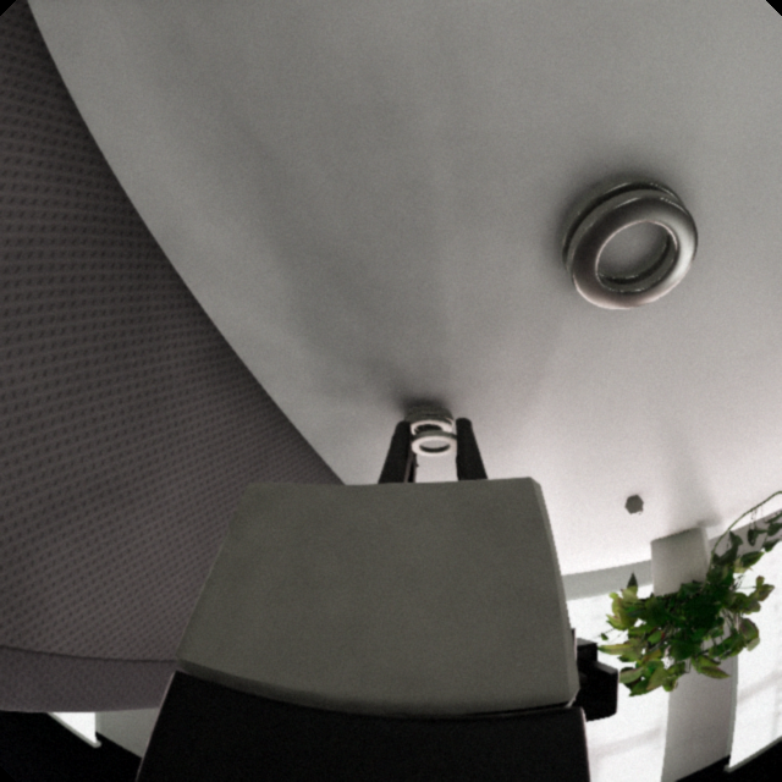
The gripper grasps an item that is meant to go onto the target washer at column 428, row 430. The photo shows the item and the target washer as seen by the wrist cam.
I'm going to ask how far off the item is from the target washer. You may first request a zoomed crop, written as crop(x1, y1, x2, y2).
crop(390, 340, 520, 470)
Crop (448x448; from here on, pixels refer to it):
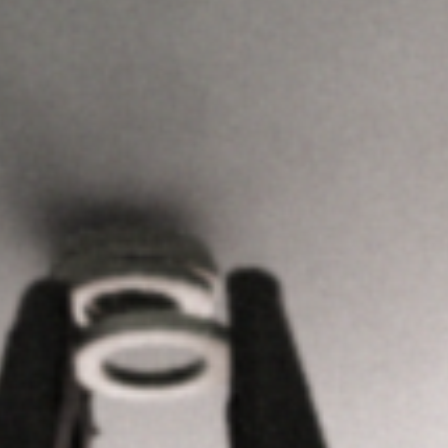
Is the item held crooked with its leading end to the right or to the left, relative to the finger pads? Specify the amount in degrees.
Can't tell exactly from this view: somewhere between 9 deg left and 43 deg right. I'd look again from closer, or from another side.
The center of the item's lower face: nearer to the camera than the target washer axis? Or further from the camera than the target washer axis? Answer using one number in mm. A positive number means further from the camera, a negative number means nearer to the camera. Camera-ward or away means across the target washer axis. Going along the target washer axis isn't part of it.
-8
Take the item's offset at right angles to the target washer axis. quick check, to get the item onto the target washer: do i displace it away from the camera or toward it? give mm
away from the camera, 8 mm
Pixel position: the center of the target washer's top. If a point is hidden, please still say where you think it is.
(131, 312)
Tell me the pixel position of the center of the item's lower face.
(152, 350)
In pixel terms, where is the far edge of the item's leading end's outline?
(152, 385)
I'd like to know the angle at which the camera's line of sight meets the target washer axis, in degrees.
64 deg
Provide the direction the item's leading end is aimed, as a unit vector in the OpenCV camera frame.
[0.04, -0.85, 0.53]
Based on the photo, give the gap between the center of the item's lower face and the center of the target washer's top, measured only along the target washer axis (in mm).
8 mm
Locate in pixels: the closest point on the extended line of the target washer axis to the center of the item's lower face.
(132, 378)
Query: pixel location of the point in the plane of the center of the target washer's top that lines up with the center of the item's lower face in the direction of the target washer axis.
(150, 282)
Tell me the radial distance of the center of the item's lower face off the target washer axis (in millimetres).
8 mm
